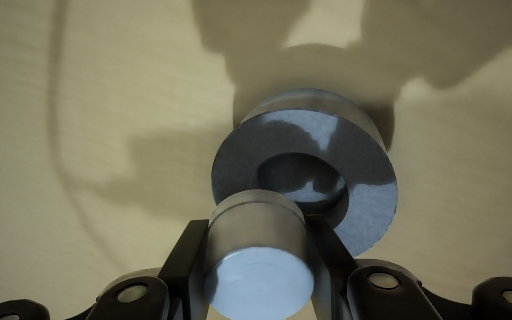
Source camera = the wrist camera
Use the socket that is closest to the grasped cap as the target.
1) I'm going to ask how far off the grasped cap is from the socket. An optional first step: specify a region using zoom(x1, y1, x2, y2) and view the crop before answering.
zoom(130, 30, 420, 320)
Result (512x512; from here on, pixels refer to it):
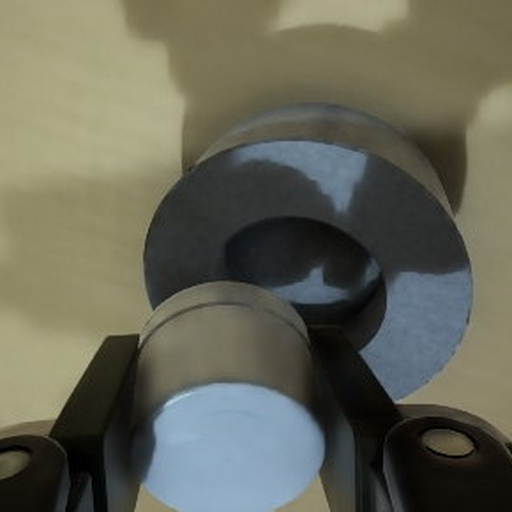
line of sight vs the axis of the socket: 34°
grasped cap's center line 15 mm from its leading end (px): (226, 415)

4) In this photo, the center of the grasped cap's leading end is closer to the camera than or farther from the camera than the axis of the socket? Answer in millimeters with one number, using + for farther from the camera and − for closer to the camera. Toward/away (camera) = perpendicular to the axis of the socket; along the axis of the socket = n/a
+8.3

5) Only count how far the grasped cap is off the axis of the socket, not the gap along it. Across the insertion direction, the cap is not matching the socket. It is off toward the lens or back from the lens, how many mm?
Back from the lens, 8.3 mm.

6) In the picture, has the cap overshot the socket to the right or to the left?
It has overshot to the left.

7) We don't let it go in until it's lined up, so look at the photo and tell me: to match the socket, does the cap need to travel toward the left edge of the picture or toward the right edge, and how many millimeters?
Toward the right edge, 9.6 mm
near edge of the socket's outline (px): (319, 220)

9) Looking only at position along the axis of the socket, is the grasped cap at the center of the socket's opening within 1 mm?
no
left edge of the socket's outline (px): (210, 270)
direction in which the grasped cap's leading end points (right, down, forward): [-0.02, -0.43, 0.90]

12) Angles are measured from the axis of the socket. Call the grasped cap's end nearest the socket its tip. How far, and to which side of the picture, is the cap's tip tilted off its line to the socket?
15° to the left

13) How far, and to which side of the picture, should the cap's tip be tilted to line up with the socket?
15° to the right
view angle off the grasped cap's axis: 40°
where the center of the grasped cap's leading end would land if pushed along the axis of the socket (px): (239, 313)
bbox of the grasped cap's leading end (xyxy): [137, 280, 310, 417]
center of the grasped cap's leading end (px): (224, 353)

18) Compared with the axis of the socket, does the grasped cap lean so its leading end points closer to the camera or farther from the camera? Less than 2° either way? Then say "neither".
farther

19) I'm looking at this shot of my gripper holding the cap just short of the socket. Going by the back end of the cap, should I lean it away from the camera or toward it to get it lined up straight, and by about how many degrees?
Away from the camera, 4°
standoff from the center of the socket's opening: 13.2 mm
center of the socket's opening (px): (293, 297)
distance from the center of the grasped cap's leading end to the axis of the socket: 12.7 mm
